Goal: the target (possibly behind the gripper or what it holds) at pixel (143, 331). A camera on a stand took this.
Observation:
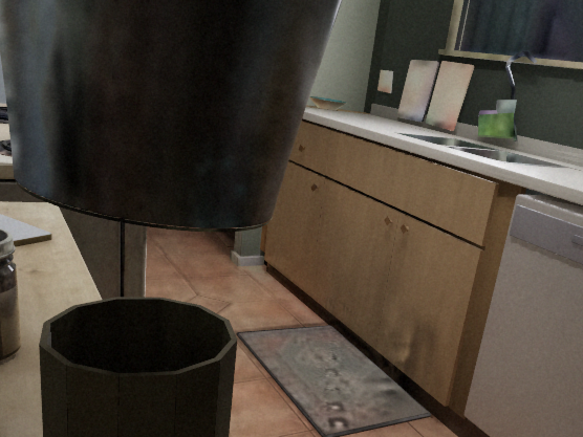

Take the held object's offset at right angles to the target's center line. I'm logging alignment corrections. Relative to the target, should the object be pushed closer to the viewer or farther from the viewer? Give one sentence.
It should be pushed farther from the viewer.
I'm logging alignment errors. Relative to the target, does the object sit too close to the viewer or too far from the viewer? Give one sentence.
It sits too close to the viewer.
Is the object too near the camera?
Yes
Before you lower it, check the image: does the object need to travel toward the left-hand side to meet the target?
Yes
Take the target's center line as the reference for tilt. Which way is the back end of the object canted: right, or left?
It's canted right.
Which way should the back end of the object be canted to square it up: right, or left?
It should be canted left.
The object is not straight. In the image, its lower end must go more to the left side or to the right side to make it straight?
right
